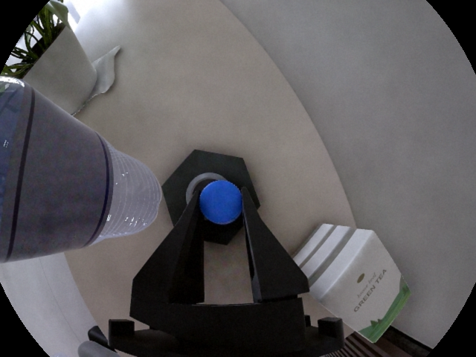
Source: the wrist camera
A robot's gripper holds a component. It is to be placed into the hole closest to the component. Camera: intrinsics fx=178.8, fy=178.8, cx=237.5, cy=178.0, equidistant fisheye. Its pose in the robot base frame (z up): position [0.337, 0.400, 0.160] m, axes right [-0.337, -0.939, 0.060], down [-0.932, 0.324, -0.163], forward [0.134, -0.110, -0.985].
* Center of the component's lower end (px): [222, 203]
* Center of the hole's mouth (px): [209, 196]
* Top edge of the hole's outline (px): [209, 177]
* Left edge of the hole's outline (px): [190, 195]
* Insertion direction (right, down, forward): [-0.06, 0.16, 0.98]
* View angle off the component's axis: 10.1 degrees
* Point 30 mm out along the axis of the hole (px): [204, 193]
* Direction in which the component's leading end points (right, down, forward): [0.01, 0.29, 0.96]
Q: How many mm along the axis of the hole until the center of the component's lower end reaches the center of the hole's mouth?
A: Unclear from nearly end-on: probably 8 to 23 mm. A look from the side would settle it.
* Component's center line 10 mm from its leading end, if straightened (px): [221, 203]
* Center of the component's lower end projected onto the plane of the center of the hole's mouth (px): [222, 204]
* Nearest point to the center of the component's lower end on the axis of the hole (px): [207, 195]
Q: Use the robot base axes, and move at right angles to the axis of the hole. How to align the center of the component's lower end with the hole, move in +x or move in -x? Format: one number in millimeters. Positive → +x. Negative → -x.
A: 9.1
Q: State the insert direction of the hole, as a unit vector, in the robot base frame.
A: [0.00, 0.00, -1.00]
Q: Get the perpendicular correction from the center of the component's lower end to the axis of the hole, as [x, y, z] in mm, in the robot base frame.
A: [9.1, 7.9, 0.0]
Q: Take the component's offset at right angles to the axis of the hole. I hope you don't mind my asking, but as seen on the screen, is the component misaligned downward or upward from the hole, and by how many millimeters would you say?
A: Downward, 5.9 mm
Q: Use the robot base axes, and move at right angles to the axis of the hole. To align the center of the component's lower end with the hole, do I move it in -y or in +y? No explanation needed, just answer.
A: +y
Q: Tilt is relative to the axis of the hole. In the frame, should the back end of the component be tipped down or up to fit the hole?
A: down
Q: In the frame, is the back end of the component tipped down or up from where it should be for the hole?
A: up
